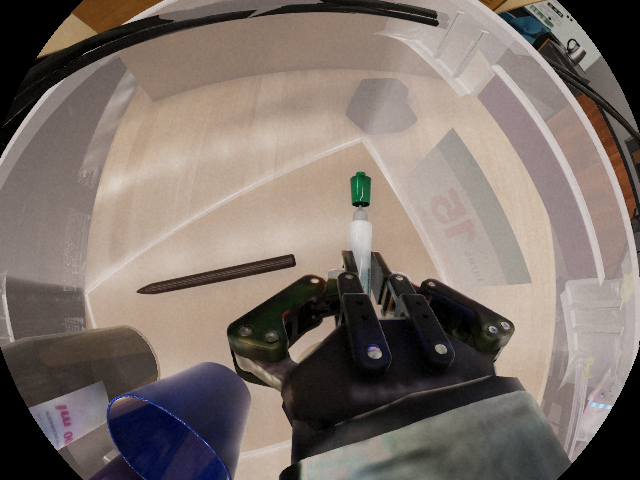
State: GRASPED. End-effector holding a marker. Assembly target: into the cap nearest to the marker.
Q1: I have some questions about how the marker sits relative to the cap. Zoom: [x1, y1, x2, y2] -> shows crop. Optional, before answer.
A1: [320, 180, 420, 280]
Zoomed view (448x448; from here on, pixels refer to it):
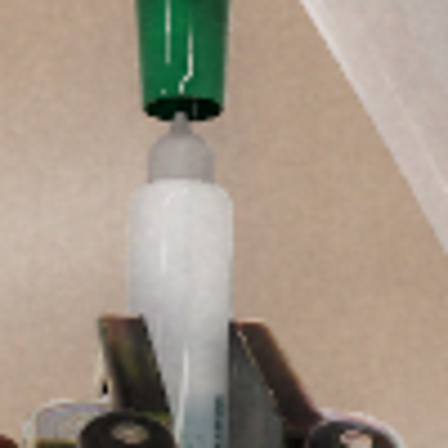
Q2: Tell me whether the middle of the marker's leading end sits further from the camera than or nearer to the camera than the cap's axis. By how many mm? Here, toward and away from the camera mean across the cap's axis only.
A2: Unclear from this view: somewhere between 4.0 mm nearer and 6.0 mm further. I'd look again from closer, or from another side.
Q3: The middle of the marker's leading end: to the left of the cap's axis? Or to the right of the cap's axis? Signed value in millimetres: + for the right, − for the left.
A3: -0.5
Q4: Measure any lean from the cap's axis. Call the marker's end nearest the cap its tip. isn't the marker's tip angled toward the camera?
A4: no
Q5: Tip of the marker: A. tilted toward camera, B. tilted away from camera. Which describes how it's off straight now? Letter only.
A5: B
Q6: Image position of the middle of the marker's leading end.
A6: [180, 112]
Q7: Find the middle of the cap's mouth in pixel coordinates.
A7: [183, 109]
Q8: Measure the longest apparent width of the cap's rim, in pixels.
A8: 77 px
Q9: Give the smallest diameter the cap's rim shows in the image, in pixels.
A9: 25 px
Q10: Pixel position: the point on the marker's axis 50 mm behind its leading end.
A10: [177, 399]
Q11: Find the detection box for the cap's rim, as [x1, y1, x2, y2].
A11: [144, 96, 221, 121]
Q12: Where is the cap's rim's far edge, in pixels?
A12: [183, 121]
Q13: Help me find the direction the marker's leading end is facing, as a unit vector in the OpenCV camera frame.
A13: [0.06, -0.97, 0.25]
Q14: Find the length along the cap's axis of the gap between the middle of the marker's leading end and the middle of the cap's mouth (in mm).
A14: 1.3 mm
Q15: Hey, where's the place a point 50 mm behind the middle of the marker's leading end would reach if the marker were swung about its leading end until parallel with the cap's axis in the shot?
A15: [175, 402]
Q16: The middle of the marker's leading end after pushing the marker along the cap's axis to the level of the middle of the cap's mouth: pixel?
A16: [180, 105]
